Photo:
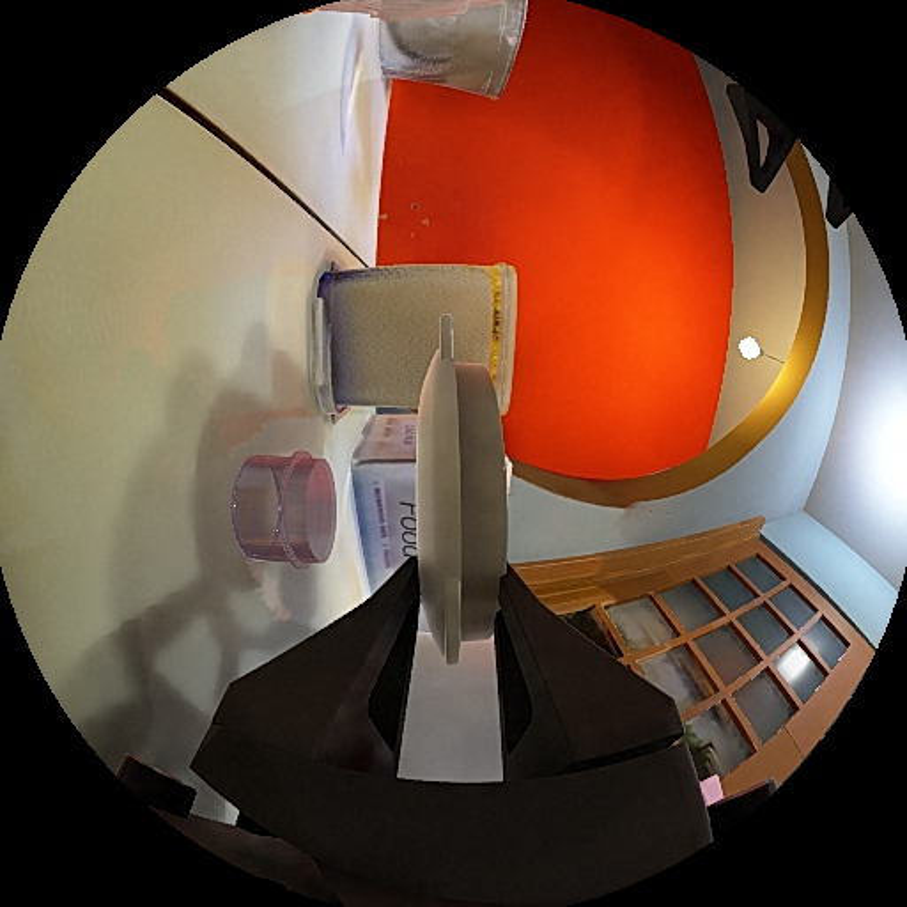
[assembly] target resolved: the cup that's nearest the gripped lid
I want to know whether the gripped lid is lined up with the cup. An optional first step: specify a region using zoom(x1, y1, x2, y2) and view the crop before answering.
zoom(180, 340, 580, 740)
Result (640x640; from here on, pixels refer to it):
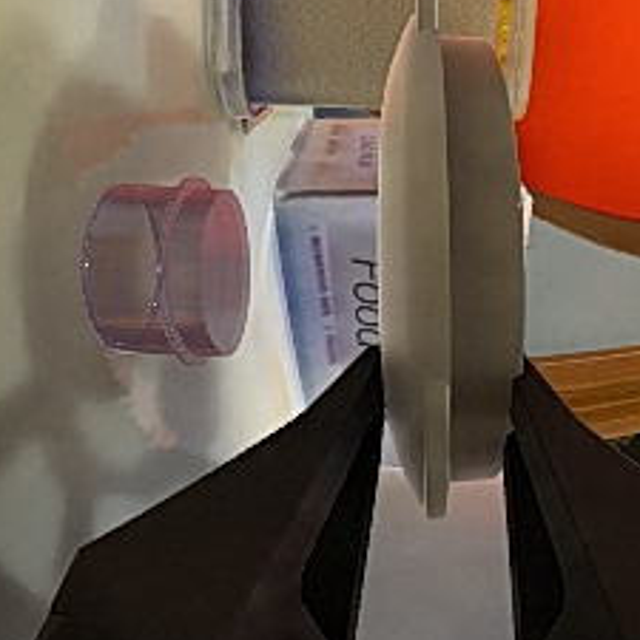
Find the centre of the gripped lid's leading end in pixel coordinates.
(389, 259)
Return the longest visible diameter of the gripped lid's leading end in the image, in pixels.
386
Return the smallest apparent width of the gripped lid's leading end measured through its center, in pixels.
22
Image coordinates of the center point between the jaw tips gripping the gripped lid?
(443, 368)
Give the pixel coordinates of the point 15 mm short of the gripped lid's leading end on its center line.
(442, 259)
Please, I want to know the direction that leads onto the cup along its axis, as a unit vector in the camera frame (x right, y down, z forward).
[-0.99, 0.00, -0.10]
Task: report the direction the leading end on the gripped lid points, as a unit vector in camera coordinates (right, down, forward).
[-1.00, 0.01, -0.05]
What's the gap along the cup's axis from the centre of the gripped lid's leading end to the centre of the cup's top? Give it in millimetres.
39 mm
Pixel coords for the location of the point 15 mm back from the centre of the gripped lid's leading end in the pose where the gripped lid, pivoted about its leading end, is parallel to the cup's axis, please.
(441, 259)
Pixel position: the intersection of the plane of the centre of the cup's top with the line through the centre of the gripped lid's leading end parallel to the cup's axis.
(256, 259)
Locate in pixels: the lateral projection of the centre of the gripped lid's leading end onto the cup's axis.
(391, 273)
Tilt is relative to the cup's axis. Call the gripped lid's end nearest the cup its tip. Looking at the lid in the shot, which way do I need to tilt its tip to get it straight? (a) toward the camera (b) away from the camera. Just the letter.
a
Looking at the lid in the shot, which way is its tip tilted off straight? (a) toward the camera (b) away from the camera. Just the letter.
b
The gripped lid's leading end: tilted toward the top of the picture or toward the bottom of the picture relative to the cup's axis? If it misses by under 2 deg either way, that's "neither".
neither
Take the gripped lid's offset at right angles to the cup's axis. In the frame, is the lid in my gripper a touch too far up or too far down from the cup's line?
up
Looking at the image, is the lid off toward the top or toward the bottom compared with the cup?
It's off toward the top of the image.
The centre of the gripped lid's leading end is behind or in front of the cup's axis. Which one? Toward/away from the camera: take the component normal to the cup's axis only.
Behind
